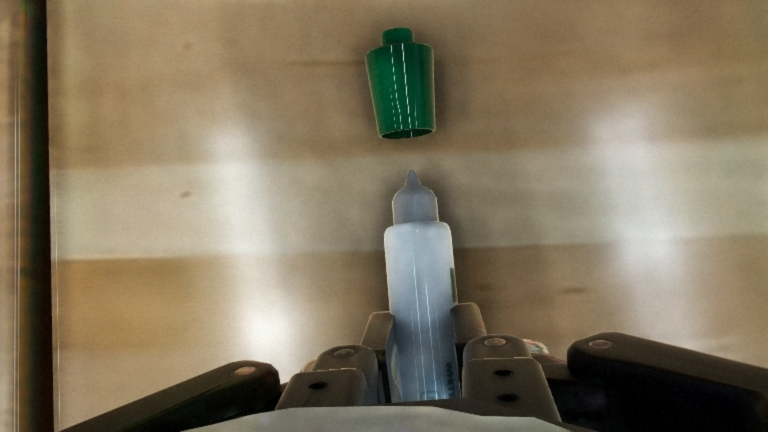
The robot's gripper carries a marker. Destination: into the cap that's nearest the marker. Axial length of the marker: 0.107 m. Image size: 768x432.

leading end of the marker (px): (411, 170)
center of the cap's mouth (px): (407, 133)
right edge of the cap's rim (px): (432, 131)
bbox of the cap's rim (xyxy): [381, 128, 432, 138]
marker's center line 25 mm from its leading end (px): (419, 263)
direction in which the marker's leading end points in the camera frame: [-0.08, -0.98, 0.16]
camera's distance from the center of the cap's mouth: 17.3 cm
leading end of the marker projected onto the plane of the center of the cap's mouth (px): (408, 134)
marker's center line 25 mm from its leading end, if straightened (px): (421, 263)

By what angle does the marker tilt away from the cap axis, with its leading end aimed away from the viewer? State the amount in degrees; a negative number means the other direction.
6.7

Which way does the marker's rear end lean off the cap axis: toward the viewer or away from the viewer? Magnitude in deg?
toward, 6.7 deg

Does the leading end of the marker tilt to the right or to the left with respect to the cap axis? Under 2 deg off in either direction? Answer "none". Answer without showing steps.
none

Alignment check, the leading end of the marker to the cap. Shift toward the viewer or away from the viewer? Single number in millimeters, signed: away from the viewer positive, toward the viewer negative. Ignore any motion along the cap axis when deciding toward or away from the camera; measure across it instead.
-2

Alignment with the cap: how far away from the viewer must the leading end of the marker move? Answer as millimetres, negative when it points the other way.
-2
